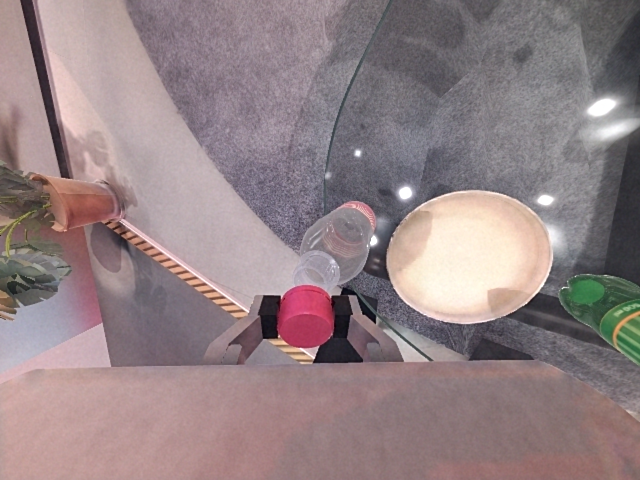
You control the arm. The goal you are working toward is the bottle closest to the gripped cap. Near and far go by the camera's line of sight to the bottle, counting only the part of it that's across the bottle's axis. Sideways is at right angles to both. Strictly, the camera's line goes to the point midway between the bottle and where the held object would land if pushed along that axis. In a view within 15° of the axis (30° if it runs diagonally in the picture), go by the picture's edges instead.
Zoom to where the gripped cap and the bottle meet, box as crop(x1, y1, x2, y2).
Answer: crop(260, 250, 360, 350)
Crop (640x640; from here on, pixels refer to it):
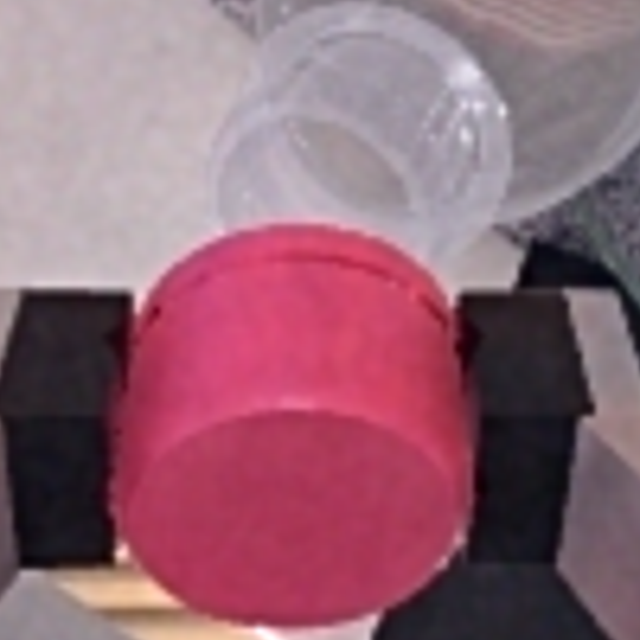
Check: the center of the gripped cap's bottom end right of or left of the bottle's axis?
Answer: Right
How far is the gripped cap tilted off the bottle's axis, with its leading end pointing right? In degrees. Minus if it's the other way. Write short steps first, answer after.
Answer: Leading end at (296, 349)
10 mm back along its center line: (295, 434)
If it were straight, that would be at (255, 414)
The difference has a component of 44.6 px right
At about 11.44 px/mm, that's 44.6 / 11.44 = 3.9 mm
Its rear end leans asin(3.9 / 10) = 23° that way, so its leading end points left
=> -23
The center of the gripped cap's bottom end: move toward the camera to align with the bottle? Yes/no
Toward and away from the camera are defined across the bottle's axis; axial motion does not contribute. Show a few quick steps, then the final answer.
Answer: Leading end at (296, 349), bottle at (313, 214)
Gap along the axis ≈ 11.3 mm
Pushed straight on, it lands at (337, 286)
Its miss has a component of 44.7 px away from the camera
Scale that way ≈ 8.01 px/mm
Offset = 44.7 / 8.01 = 5.6 mm
=> Yes
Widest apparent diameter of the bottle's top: 252 px
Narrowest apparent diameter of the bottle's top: 206 px
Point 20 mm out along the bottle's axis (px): (232, 324)
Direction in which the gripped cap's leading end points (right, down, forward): [-0.05, -0.47, 0.88]
